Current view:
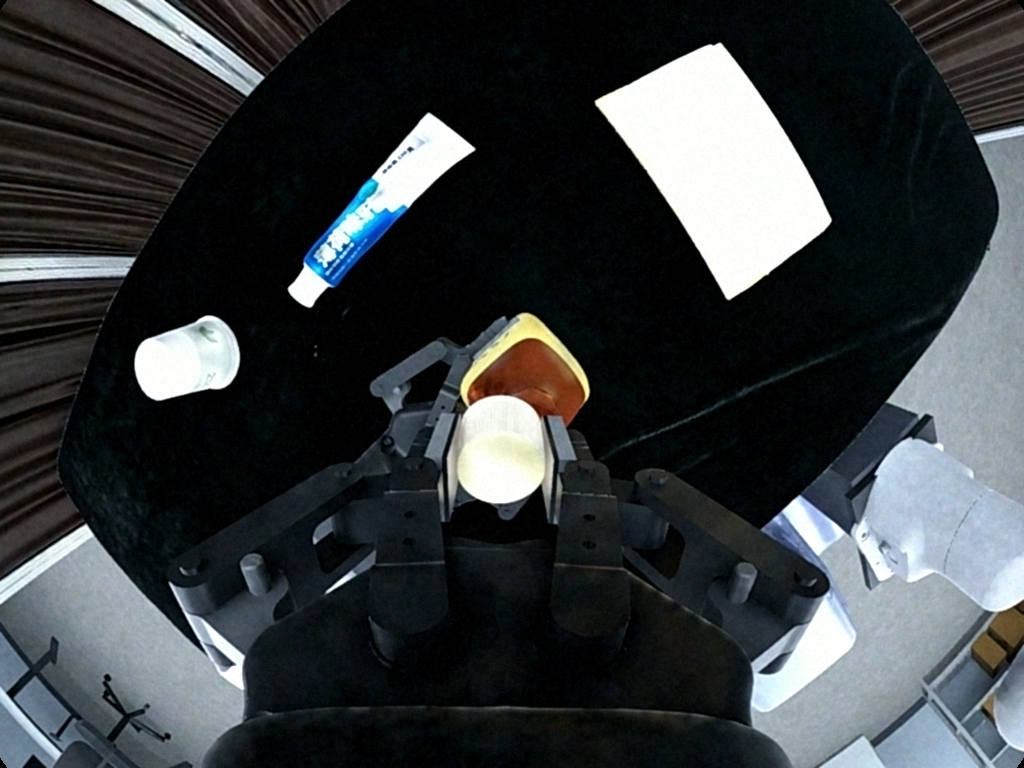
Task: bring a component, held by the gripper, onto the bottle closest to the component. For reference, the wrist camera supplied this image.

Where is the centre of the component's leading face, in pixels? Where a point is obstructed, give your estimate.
x=501, y=430
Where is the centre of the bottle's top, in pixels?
x=533, y=429
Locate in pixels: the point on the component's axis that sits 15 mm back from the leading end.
x=501, y=453
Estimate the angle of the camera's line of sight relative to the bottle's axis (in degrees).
18
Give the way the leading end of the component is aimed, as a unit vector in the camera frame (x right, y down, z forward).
[-0.01, -0.43, 0.90]
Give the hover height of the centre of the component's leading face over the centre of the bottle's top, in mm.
11.4
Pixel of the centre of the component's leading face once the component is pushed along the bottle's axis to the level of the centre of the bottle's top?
x=502, y=422
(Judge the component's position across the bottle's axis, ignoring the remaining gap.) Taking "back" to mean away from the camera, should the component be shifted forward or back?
back
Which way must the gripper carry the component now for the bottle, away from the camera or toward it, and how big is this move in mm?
Away from the camera, 3.5 mm.
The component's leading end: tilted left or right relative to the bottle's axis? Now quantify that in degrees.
0 degrees
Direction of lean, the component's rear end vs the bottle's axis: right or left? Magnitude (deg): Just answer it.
0 degrees
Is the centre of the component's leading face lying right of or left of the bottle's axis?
left
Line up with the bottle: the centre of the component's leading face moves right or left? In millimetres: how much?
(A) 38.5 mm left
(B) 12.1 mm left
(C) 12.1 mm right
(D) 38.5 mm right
C
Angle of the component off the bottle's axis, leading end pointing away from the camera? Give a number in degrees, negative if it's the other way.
-13
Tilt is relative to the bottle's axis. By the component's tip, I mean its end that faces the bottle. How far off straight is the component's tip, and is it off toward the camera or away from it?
13°, toward the camera
